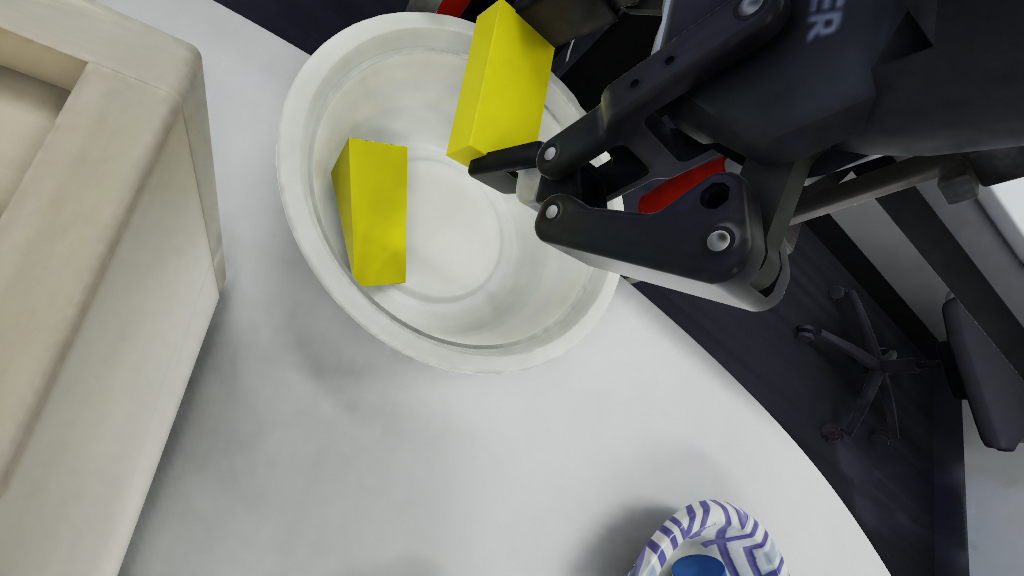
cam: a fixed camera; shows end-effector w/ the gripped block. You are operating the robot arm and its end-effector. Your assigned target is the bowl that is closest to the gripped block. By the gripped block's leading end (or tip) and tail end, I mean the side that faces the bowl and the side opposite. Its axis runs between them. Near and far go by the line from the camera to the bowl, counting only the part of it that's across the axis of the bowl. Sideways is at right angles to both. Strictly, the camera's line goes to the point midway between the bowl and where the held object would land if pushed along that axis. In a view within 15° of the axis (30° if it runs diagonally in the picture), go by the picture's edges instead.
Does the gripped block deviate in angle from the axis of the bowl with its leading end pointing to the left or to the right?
left
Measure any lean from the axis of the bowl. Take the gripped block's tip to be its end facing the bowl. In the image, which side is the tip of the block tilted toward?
Left
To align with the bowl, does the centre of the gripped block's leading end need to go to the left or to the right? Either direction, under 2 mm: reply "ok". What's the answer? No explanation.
right
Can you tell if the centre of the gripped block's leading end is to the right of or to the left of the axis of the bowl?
left
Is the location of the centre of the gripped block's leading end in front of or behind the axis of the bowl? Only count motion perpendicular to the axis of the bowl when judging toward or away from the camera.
behind
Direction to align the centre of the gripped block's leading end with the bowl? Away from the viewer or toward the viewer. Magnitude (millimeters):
toward, 18.5 mm
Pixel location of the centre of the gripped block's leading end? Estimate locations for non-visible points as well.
(491, 104)
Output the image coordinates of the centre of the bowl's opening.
(487, 184)
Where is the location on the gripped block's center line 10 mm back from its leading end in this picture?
(507, 95)
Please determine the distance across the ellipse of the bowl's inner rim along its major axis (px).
355 px
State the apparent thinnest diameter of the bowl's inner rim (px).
281 px
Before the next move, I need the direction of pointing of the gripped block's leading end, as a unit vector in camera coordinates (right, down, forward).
[-0.67, 0.02, 0.74]
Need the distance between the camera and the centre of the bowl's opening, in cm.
19.0 cm
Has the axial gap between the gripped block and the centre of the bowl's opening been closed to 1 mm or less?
no
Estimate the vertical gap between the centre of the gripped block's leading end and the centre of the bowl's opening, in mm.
13.3 mm
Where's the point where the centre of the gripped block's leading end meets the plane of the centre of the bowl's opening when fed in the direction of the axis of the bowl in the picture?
(476, 121)
